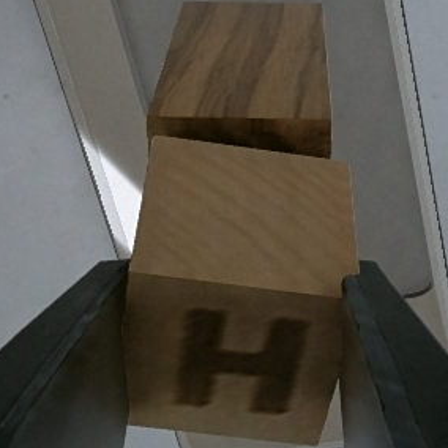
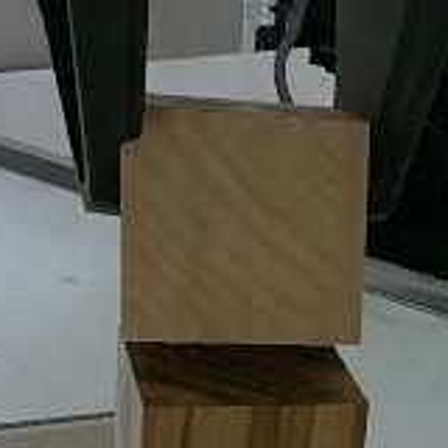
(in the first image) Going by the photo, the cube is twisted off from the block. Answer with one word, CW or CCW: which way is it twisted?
CW
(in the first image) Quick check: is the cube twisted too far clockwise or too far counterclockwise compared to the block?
clockwise
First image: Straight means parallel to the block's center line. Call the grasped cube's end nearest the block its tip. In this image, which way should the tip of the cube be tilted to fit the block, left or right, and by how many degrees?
Right, 2 degrees
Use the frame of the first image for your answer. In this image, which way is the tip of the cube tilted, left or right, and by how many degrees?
Left, 2 degrees
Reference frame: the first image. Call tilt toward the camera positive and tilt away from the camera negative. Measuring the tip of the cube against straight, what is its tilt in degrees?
+10°
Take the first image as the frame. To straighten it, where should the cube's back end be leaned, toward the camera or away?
It should be leaned toward the camera.
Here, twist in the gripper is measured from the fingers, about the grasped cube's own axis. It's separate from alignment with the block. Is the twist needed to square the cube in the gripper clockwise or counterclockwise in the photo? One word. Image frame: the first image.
counterclockwise
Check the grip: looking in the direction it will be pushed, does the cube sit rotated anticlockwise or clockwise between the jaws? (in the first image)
It sits rotated clockwise between the jaws.
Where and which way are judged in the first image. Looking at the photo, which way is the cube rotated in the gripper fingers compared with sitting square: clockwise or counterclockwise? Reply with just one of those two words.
clockwise
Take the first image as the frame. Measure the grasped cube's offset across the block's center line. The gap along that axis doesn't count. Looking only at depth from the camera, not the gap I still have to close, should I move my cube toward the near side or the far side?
Toward the near side.
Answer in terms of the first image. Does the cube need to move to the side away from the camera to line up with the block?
No
